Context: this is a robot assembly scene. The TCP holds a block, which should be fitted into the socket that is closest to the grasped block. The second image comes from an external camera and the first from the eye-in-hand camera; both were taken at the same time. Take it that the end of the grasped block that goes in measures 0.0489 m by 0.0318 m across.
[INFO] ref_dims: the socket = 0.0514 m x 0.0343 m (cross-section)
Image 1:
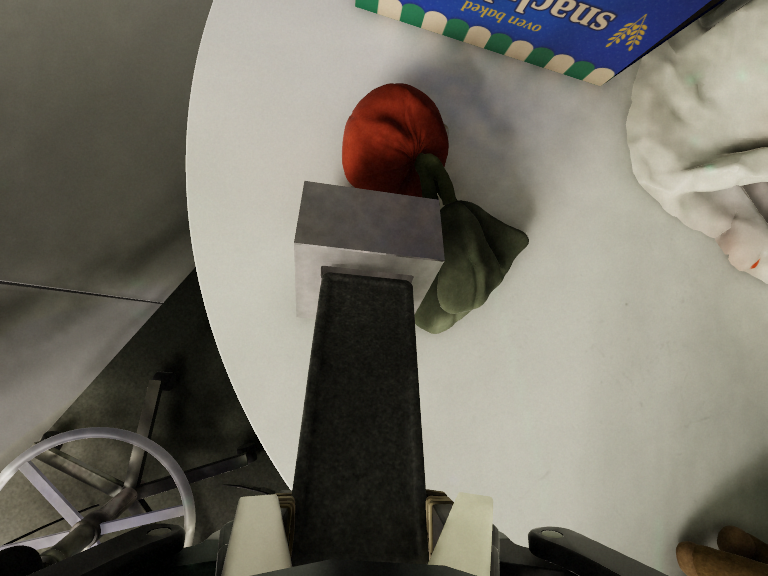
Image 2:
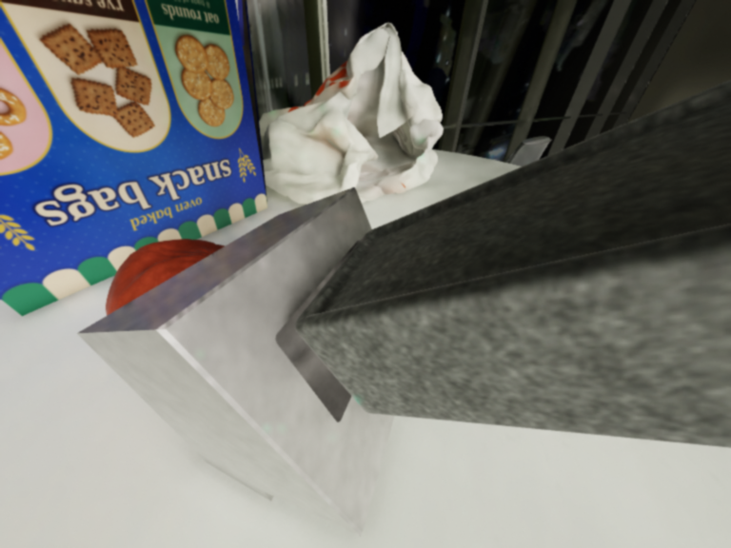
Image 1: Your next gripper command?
Swing the block's tail end 8 degrees away from the viewer, pivoting on its leading end. Shift the block 3.3 mm away from the viewer. Then slide it straight in.

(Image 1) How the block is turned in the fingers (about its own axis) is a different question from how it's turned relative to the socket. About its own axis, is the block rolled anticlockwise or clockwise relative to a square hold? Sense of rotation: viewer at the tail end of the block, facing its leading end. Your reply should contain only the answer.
Clockwise
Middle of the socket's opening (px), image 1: [364, 286]
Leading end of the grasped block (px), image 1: [365, 293]
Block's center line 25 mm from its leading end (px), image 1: [363, 330]
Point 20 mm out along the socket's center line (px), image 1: [363, 317]
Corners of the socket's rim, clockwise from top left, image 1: [321, 265], [415, 275], [401, 305], [318, 297]
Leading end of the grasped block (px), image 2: [363, 308]
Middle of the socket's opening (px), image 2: [351, 317]
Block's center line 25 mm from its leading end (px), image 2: [441, 293]
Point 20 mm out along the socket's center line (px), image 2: [409, 314]
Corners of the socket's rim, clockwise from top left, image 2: [360, 236], [390, 307], [338, 426], [273, 337]
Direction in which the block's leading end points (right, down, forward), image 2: [-0.79, 0.23, 0.56]
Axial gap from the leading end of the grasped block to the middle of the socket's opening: 6.0 mm
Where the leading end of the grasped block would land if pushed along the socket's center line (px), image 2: [347, 309]
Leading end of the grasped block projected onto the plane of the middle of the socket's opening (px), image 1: [365, 283]
